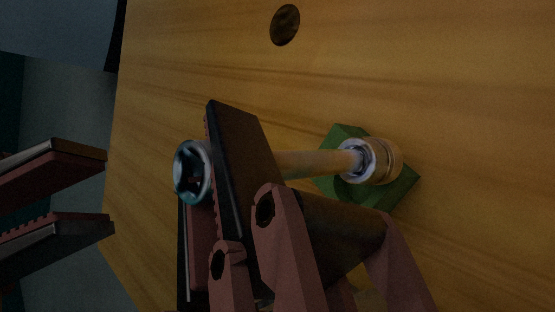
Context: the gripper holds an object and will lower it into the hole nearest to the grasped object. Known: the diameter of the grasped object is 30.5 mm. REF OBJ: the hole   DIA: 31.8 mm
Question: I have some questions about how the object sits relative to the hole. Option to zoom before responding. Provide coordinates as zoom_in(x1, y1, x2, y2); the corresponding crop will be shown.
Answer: zoom_in(230, 0, 510, 280)
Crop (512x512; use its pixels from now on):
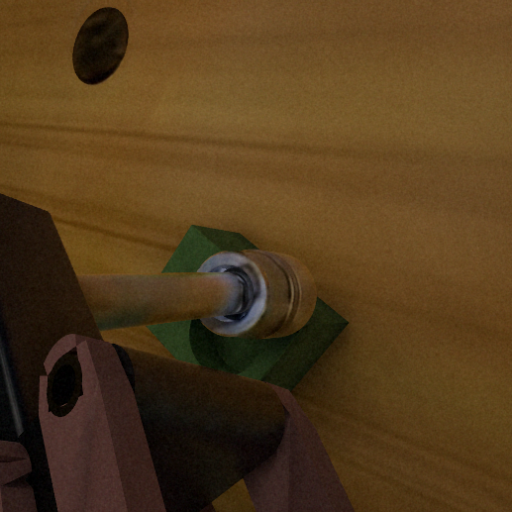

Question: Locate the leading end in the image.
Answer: (275, 295)

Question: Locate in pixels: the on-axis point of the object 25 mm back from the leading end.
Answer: (243, 293)

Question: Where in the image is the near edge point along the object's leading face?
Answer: (317, 293)

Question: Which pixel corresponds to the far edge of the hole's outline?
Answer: (189, 335)

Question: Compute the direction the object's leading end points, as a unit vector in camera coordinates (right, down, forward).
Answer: [0.67, 0.03, 0.75]

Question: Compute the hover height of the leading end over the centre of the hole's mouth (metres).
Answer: 0.0038

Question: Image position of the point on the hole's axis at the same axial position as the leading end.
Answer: (217, 336)

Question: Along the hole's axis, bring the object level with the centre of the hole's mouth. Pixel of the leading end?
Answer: (280, 295)

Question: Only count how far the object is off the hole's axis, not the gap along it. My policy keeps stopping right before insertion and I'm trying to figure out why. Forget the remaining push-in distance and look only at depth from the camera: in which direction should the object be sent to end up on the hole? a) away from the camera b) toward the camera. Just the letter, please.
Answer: a

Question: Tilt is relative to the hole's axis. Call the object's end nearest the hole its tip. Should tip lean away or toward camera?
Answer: toward

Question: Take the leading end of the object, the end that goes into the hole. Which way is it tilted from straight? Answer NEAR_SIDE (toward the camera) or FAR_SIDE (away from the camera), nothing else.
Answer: FAR_SIDE

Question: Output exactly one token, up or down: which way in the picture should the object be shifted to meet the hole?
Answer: down

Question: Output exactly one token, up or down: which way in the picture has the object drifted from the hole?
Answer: up

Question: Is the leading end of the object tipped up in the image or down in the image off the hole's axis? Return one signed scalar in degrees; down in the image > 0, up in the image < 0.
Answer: 0

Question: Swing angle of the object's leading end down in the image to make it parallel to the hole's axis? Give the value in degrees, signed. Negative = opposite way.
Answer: 0

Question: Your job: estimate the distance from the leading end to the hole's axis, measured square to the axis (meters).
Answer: 0.0292
